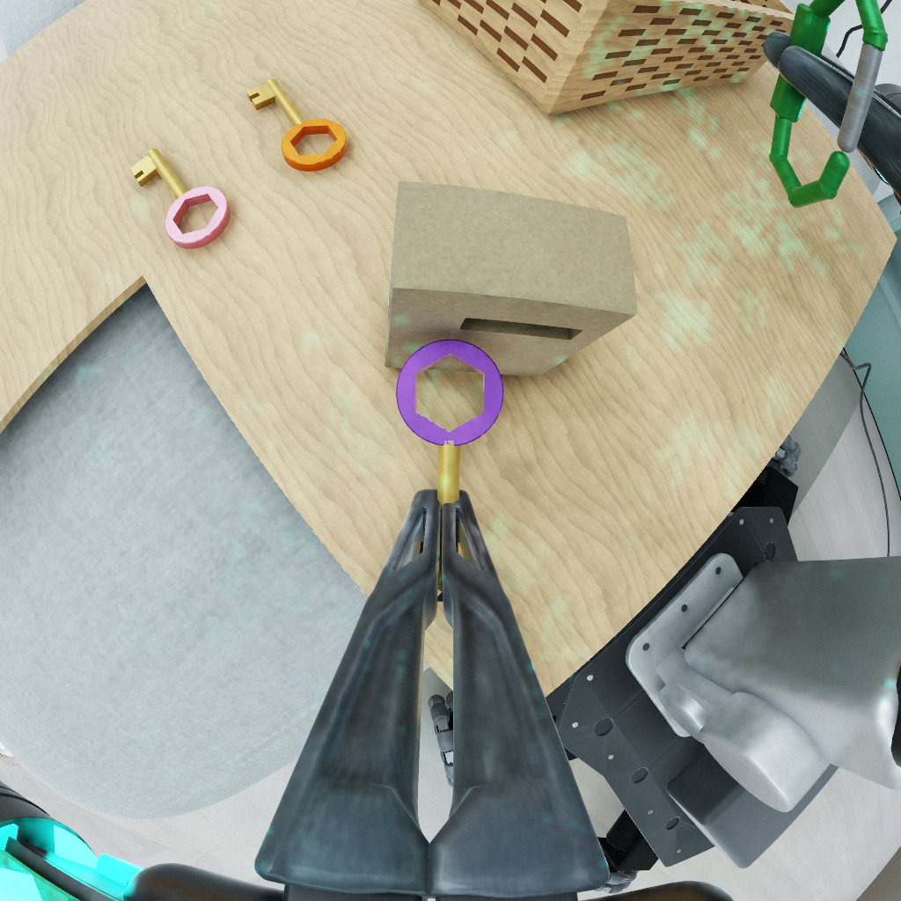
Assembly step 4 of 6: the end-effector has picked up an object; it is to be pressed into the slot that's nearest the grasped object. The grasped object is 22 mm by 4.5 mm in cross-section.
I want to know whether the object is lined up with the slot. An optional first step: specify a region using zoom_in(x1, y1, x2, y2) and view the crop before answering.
zoom_in(240, 170, 680, 610)
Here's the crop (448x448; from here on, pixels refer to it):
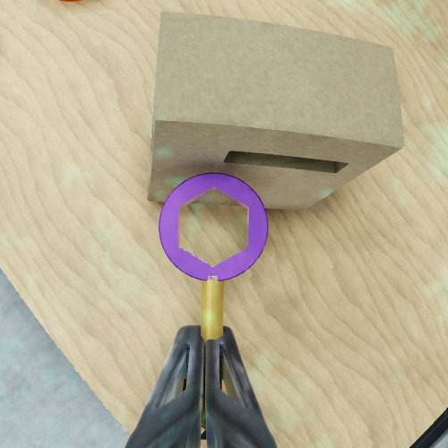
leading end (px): [214, 174]
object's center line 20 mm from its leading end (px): [212, 271]
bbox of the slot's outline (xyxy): [222, 150, 349, 173]
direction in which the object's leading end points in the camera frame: [0.02, -1.00, -0.05]
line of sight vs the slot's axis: 71 degrees
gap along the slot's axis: 2 mm
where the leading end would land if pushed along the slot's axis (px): [214, 165]

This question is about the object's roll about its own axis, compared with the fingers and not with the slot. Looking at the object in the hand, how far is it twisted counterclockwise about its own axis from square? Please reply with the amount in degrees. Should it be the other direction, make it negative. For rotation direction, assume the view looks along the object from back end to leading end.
+1

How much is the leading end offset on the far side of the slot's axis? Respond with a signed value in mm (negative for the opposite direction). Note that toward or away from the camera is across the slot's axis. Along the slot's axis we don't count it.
+3

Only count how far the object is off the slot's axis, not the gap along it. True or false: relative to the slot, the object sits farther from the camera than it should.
True

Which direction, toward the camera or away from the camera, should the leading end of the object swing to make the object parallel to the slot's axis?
away

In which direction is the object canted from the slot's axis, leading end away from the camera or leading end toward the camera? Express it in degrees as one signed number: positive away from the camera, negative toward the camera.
-7

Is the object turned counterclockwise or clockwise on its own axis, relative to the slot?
counterclockwise

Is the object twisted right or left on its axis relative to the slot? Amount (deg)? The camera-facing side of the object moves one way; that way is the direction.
10 degrees left
